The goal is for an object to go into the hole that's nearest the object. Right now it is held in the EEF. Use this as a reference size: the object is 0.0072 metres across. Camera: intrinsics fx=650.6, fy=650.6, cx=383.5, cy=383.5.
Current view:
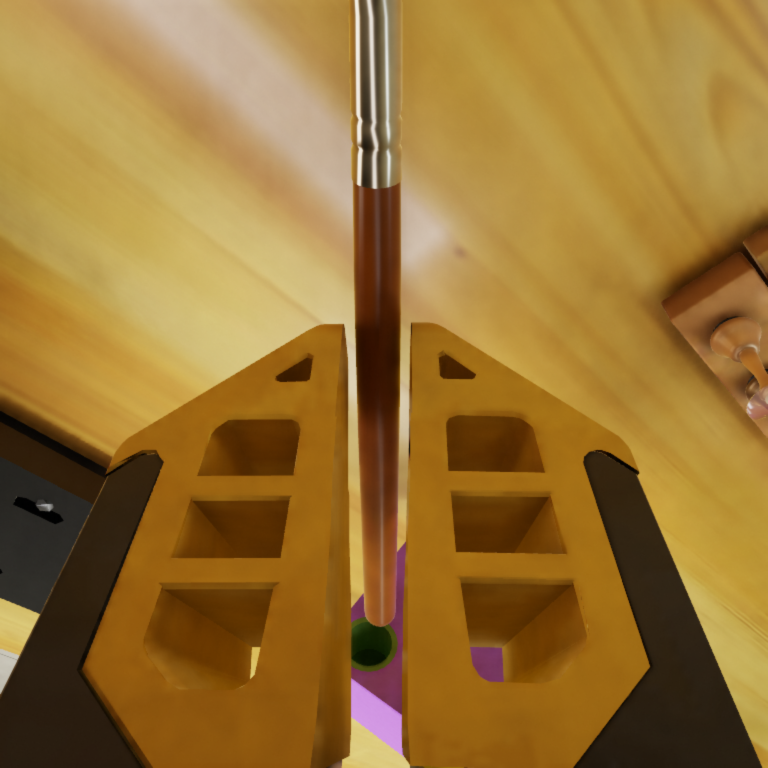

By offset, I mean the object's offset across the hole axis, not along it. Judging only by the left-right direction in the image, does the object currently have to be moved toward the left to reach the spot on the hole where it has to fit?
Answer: Yes
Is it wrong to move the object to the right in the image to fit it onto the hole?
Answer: Yes
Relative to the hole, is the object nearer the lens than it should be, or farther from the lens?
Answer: Nearer
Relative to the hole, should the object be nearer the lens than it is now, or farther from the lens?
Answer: Farther
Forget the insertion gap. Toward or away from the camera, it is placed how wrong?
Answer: Too much toward the camera
